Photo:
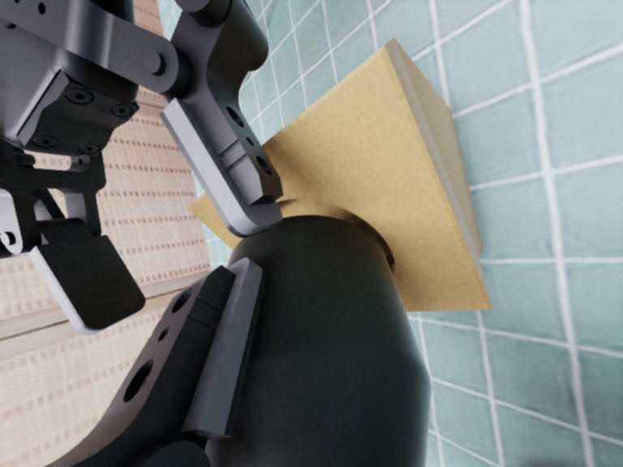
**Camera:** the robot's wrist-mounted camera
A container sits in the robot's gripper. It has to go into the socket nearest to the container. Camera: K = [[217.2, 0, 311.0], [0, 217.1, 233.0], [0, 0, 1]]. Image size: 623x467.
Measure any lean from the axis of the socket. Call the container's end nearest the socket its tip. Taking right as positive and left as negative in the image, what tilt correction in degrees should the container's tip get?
18°

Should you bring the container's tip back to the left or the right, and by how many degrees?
The right, 18°

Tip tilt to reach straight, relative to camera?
14° toward the camera.

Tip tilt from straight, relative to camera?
14° away from the camera.

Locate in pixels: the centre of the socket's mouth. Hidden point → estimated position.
(317, 260)

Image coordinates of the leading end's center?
(308, 282)

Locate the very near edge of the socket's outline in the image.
(339, 206)

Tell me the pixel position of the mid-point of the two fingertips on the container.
(312, 325)

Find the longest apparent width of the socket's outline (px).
149 px

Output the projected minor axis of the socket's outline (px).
92 px

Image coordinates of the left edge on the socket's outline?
(252, 232)

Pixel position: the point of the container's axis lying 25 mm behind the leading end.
(309, 331)

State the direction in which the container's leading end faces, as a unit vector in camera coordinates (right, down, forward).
[-0.03, -0.59, 0.81]

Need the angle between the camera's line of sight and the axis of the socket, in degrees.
54°

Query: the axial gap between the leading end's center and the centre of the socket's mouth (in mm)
15.2 mm

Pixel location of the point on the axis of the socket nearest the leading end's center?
(307, 283)

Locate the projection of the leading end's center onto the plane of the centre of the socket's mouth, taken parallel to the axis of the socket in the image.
(317, 259)
